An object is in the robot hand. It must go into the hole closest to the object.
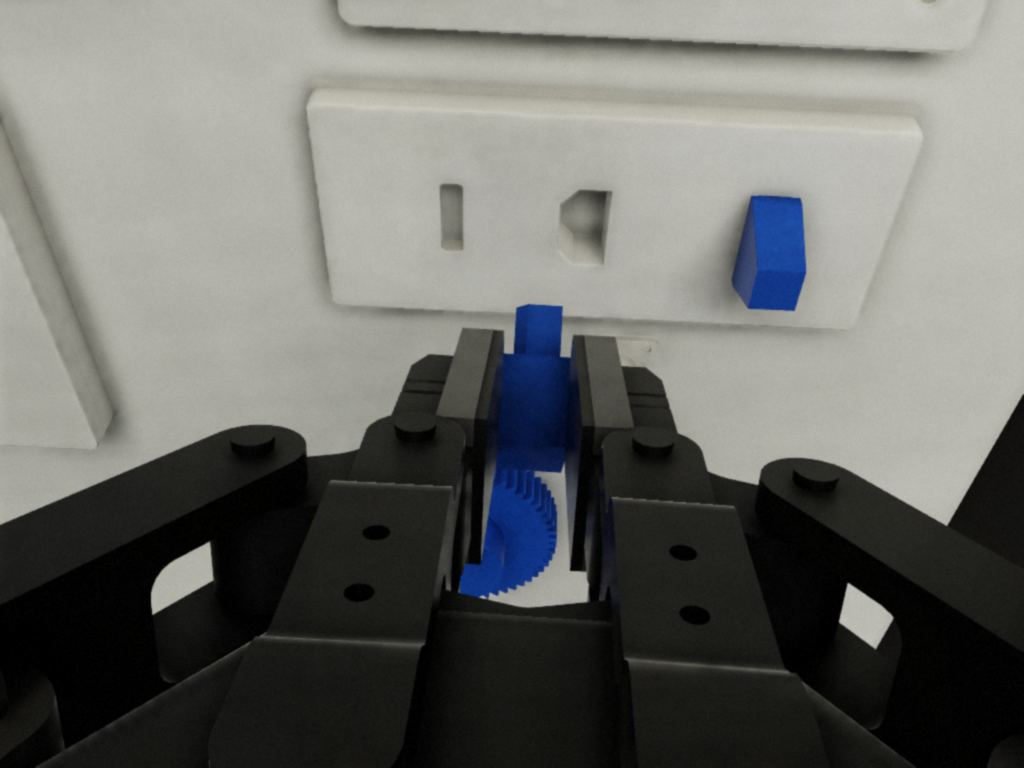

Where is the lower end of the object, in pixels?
[537, 321]

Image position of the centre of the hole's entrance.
[582, 229]

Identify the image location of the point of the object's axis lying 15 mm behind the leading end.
[533, 399]

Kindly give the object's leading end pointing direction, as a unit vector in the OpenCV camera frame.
[0.06, -0.96, 0.29]

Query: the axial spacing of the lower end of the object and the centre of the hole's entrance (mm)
30

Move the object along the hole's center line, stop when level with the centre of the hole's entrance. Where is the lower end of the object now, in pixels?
[541, 225]

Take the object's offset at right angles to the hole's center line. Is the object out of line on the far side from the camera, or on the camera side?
On the camera side, 1 mm.

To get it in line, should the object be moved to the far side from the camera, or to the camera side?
To the far side from the camera, 1 mm.

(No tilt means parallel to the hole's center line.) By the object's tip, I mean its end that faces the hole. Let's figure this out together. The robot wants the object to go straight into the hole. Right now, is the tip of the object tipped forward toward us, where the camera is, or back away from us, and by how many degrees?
Forward toward us, 28 degrees.

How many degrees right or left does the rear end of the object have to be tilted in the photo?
2° right.

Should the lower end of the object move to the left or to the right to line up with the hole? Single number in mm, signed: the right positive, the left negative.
9

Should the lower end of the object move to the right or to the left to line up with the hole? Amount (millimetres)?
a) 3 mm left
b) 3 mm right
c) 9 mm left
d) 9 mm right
d
